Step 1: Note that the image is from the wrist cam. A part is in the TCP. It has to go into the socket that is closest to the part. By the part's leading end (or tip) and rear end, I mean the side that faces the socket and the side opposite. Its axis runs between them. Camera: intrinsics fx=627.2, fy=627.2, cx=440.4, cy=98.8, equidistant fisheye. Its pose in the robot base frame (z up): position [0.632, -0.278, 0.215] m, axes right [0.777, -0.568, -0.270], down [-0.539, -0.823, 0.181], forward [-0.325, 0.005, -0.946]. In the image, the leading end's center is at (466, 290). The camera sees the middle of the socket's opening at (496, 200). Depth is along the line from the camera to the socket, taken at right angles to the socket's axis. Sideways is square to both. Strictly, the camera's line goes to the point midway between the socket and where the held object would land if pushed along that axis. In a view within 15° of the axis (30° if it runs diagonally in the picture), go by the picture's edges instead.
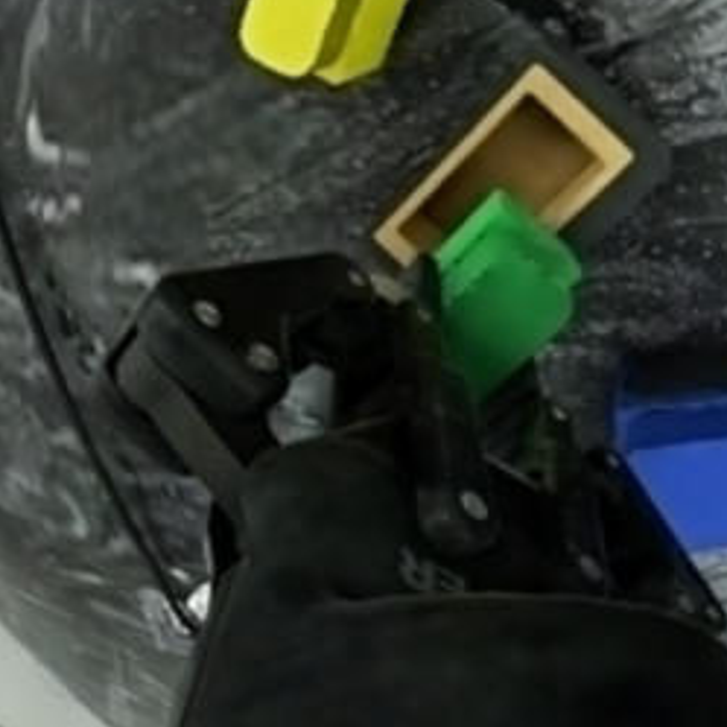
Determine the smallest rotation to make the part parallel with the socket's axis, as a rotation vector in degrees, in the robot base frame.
[-7, -13, 0]
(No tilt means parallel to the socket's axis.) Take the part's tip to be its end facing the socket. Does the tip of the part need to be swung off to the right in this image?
Yes.
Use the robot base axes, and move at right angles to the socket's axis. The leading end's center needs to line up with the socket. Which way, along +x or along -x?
+x
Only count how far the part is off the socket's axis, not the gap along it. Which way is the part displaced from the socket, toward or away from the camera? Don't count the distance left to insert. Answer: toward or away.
away
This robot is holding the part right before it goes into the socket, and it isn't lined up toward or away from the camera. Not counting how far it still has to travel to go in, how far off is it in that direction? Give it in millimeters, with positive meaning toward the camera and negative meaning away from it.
-27.9 mm
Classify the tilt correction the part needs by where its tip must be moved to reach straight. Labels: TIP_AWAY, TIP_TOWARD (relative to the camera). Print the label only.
TIP_TOWARD
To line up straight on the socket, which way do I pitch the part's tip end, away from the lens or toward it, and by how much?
Toward the lens, 8.0°
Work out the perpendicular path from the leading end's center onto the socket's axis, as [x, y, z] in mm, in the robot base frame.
[21.8, 18.2, 0.0]
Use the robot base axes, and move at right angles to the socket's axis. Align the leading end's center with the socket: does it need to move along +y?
yes
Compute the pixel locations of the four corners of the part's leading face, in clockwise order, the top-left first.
(498, 186), (572, 250), (436, 380), (363, 325)
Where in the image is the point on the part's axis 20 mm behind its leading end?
(467, 322)
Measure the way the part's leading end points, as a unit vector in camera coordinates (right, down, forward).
[0.01, -0.16, 0.99]
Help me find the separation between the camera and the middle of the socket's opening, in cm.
19.2 cm
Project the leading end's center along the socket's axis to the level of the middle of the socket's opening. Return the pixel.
(472, 278)
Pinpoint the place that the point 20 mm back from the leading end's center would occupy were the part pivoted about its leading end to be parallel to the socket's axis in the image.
(449, 322)
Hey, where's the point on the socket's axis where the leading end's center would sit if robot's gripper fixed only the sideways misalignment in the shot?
(490, 210)
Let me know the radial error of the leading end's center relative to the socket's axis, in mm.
28.4
